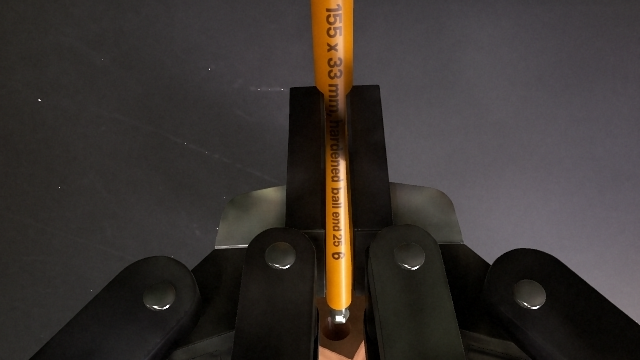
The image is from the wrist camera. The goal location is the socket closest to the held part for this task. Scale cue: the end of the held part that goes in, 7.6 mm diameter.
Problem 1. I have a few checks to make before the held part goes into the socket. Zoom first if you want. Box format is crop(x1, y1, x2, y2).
crop(290, 220, 430, 360)
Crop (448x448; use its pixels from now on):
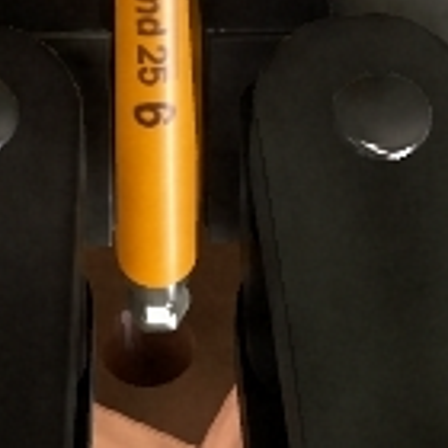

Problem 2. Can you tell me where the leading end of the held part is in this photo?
[157, 310]

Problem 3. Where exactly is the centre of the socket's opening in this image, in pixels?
[147, 345]

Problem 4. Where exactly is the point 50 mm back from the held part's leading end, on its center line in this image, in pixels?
[153, 24]

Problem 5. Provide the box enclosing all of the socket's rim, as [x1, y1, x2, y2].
[99, 305, 195, 386]

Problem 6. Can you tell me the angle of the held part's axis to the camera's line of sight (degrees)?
27°

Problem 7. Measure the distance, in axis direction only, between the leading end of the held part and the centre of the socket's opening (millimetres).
17.2 mm

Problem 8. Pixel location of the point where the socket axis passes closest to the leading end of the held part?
[142, 248]

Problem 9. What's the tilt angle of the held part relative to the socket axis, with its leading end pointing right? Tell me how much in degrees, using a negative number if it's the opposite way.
-1

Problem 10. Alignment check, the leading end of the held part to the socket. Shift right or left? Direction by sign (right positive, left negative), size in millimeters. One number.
-1.3

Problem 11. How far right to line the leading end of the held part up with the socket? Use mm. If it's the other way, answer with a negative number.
-1.3

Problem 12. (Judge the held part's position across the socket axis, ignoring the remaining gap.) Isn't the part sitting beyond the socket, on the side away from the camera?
No

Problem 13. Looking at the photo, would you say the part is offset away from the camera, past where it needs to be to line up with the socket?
No

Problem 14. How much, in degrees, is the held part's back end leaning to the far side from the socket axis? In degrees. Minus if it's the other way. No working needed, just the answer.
-8
